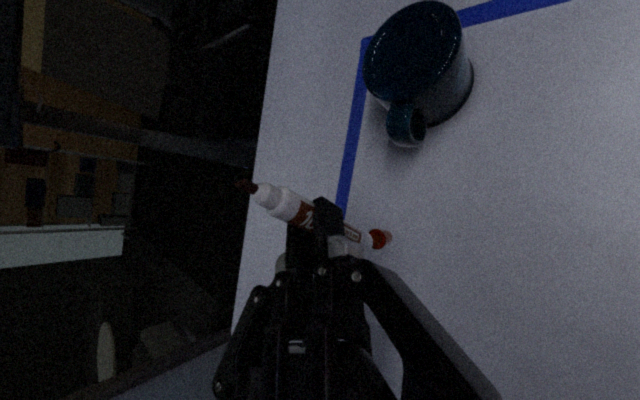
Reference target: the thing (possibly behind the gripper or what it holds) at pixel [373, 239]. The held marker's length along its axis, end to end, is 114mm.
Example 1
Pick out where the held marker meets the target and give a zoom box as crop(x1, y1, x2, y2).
crop(330, 200, 430, 300)
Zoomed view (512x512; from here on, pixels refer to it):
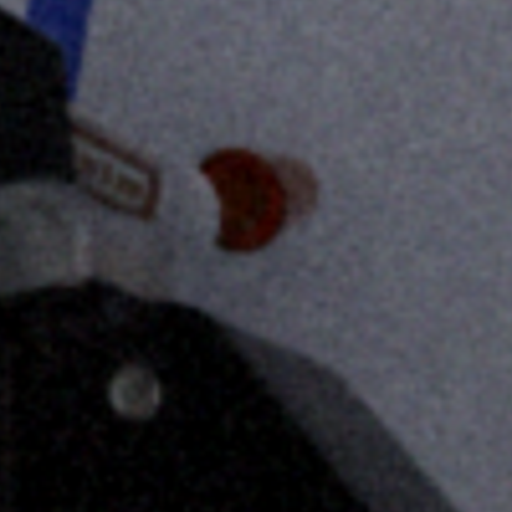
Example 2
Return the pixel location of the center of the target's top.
[221, 203]
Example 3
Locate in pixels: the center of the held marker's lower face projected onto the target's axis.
[145, 218]
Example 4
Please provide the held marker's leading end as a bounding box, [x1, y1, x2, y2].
[119, 164, 221, 278]
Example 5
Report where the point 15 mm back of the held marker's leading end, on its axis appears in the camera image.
[117, 195]
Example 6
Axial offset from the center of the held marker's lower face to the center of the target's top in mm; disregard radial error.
28.2 mm
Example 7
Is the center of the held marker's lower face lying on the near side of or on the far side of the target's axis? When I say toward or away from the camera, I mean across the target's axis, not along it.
Near side
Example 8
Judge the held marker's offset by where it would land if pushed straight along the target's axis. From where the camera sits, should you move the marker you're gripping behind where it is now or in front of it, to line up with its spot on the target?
Behind
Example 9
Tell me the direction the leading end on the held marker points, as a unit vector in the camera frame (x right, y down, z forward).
[0.63, 0.38, 0.68]
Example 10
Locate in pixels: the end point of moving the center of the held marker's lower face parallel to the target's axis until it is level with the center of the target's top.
[243, 204]
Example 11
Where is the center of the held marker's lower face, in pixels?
[168, 220]
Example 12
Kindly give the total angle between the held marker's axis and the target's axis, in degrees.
20
